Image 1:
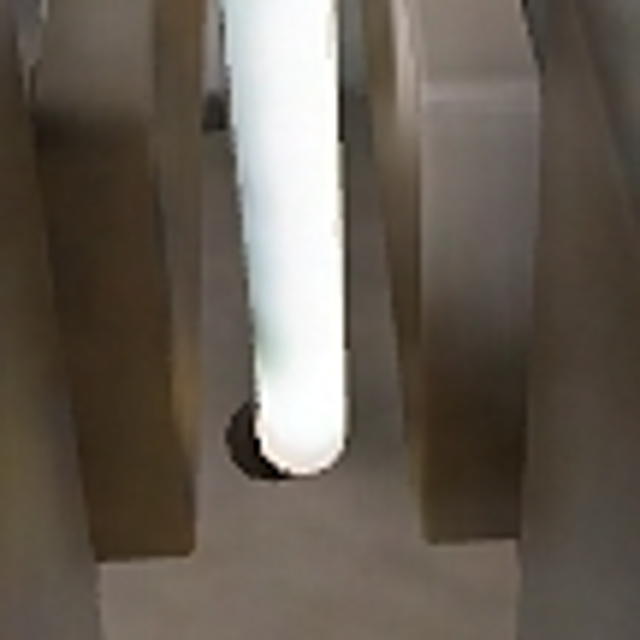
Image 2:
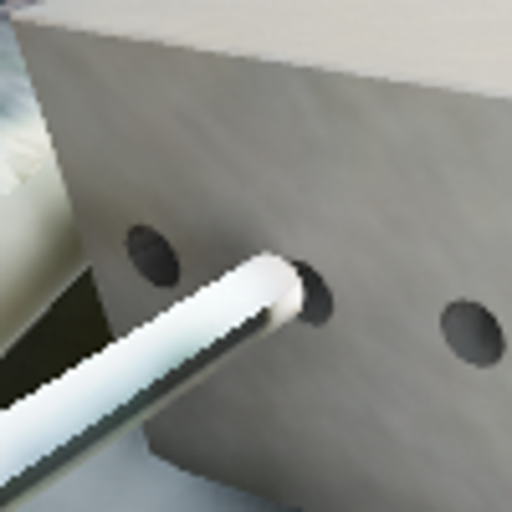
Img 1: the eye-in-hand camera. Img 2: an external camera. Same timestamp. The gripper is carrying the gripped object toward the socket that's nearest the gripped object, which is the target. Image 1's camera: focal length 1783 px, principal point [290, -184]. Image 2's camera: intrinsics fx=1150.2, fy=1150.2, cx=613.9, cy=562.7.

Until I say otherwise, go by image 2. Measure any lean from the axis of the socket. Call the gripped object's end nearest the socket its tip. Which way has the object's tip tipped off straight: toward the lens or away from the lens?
Away from the lens, by 2.3°.
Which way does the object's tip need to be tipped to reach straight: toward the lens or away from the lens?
Toward the lens, by 2.3°.
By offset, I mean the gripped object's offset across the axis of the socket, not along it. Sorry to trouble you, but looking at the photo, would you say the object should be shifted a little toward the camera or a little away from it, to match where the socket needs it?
toward
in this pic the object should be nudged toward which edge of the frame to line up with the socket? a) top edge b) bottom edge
b
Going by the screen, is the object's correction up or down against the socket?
The correction is down on the screen.
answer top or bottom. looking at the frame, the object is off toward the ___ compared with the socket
top
